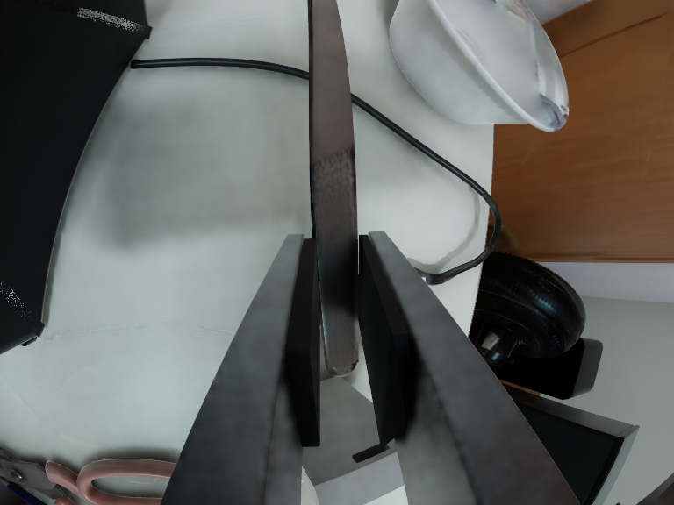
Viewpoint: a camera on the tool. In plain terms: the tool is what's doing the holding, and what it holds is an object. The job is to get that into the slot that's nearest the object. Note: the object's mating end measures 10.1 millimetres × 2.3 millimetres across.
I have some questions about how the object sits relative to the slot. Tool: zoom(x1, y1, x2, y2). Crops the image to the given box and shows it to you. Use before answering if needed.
zoom(250, 240, 480, 470)
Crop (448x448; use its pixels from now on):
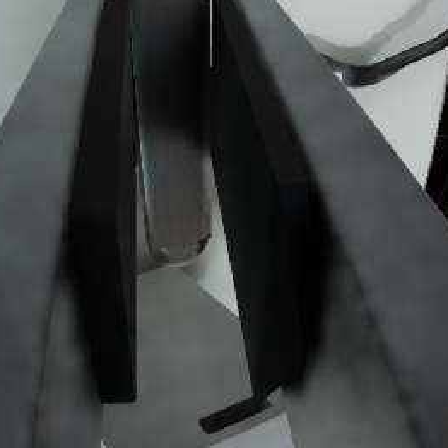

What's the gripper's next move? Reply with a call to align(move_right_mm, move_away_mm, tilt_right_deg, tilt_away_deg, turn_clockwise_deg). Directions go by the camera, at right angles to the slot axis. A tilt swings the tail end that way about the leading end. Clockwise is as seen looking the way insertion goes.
align(4.9, -3.0, -4, 9, -8)

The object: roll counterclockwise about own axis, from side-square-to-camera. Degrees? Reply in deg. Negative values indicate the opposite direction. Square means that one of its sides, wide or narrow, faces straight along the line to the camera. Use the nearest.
+15.3

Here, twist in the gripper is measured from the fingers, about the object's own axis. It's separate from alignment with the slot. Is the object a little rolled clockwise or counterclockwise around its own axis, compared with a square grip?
counterclockwise

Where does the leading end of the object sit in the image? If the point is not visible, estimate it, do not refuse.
(180, 265)

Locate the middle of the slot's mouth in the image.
(235, 413)

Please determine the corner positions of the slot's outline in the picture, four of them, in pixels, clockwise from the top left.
(195, 420), (259, 392), (274, 405), (208, 435)

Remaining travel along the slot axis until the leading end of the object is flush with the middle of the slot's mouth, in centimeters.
2.87 cm
